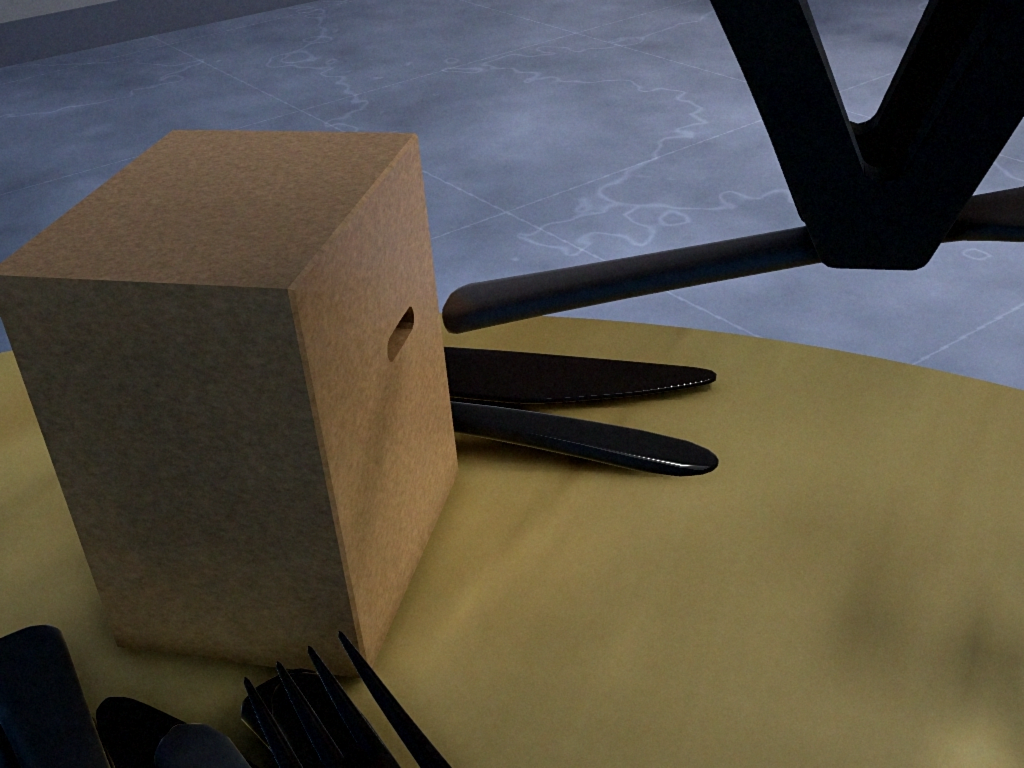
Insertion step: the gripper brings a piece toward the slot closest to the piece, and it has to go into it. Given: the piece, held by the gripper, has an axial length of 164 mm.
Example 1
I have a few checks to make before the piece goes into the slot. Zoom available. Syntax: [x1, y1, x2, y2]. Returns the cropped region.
[160, 120, 720, 680]
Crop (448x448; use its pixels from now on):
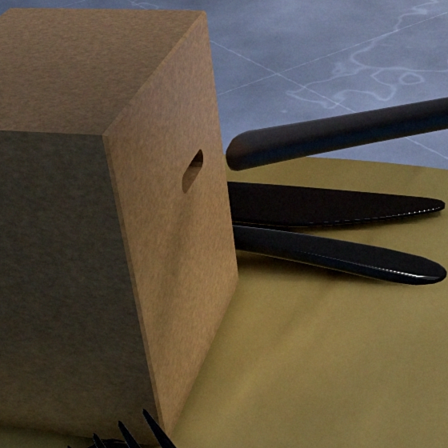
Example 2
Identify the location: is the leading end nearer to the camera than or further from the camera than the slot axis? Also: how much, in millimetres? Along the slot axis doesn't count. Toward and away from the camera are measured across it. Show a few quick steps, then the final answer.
Leading end at (232, 152), slot at (192, 170)
Gap along the axis ≈ 9.7 mm
Pushed straight in, it lands at (188, 150)
Its miss has a component of 5.3 px nearer to the camera
Scale that way ≈ 1.53 px/mm
Offset = 5.3 / 1.53 = 3.5 mm
Final answer: nearer, 3.5 mm
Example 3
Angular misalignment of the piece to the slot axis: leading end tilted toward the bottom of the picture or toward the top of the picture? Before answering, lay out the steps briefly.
Leading end at (232, 152)
30 mm back along its center line: (368, 127)
If it were straight, that would be at (373, 159)
The difference has a component of 30.9 px toward the top of the picture
At about 4.98 px/mm, that's 30.9 / 4.98 = 6.2 mm
Its back end leans asin(6.2 / 30) = 12° that way, so its leading end points toward the bottom of the picture
Final answer: down
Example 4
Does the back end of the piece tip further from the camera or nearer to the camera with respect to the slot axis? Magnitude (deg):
nearer, 7 degrees
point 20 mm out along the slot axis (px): (282, 175)
